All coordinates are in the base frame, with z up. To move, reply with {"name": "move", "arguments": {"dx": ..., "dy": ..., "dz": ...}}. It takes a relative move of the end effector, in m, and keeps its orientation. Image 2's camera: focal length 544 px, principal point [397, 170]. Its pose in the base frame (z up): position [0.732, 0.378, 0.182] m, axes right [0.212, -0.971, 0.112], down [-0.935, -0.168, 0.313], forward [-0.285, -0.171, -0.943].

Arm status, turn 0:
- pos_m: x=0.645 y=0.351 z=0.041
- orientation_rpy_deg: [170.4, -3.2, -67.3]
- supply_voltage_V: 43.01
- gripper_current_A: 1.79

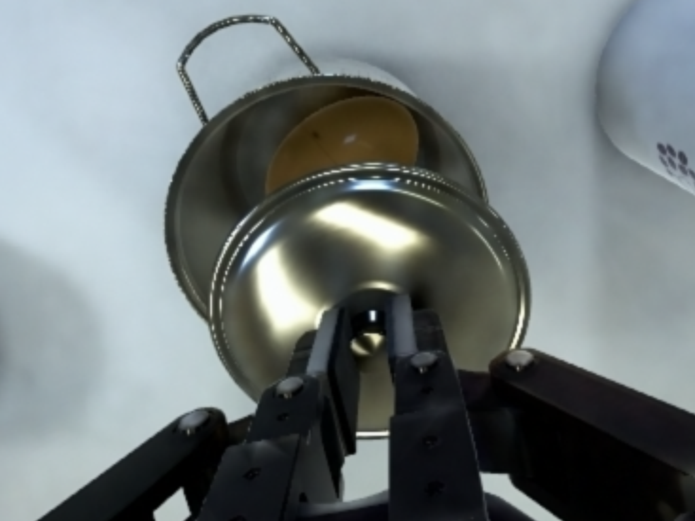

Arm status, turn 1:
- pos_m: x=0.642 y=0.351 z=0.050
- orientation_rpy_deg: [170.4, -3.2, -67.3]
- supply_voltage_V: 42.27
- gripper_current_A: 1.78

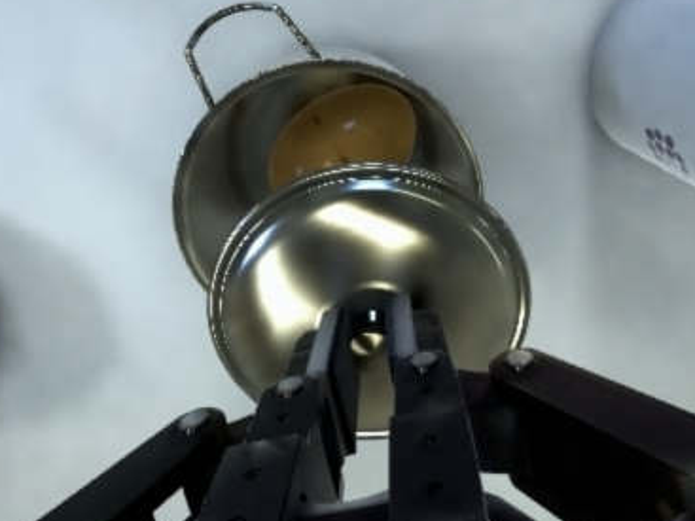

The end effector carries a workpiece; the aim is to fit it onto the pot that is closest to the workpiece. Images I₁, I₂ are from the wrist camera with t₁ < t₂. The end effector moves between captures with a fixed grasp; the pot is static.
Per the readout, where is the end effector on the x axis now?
0.642
